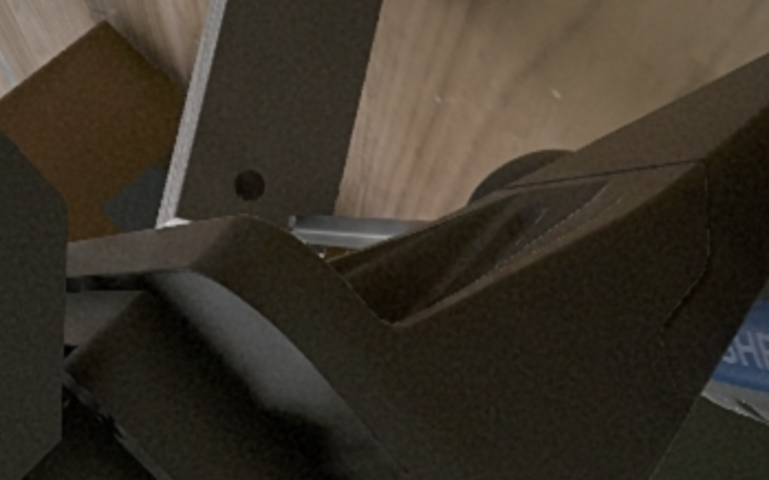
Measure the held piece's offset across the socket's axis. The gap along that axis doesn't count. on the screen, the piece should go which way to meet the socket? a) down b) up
b
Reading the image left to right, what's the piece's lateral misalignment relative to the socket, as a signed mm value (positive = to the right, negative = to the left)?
+8.0 mm
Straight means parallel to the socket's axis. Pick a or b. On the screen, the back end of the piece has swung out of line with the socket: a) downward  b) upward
a
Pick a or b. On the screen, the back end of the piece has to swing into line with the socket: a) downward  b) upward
b
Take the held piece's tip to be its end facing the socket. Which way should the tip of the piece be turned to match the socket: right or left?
Right
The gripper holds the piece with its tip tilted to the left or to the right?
The tip is tilted to the left.
